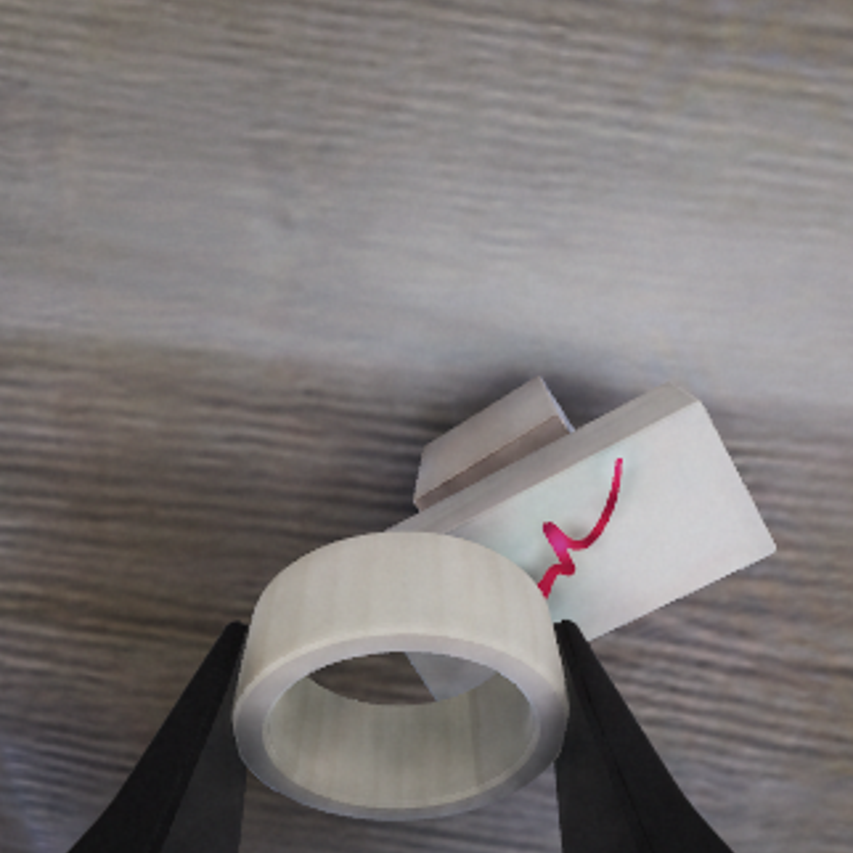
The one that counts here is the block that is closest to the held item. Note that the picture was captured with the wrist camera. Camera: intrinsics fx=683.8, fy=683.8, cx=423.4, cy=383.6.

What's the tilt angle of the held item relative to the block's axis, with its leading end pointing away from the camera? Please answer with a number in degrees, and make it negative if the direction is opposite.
-20
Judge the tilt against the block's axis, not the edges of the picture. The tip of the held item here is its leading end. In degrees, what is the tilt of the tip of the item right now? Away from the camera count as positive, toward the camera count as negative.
-20°
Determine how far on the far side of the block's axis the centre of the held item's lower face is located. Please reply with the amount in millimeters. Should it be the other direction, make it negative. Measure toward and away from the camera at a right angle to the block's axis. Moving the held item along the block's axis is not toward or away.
2.8
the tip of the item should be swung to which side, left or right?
right
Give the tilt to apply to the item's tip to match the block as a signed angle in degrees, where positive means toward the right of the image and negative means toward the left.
+3°
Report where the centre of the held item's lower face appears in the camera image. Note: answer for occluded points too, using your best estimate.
x=401, y=637
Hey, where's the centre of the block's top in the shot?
x=562, y=565
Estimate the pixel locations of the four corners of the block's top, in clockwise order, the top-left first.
x=352, y=578, x=700, y=396, x=782, y=552, x=441, y=715
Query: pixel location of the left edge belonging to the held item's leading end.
x=255, y=650
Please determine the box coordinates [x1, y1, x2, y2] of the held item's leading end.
[251, 530, 550, 722]
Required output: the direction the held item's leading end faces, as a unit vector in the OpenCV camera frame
[-0.03, -0.54, 0.84]
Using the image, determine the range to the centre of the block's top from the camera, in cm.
11.4 cm
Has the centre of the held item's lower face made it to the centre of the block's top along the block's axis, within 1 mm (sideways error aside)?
No
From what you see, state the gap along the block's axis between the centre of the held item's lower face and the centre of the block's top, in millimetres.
13.4
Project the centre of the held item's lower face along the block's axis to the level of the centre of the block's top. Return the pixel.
x=408, y=589
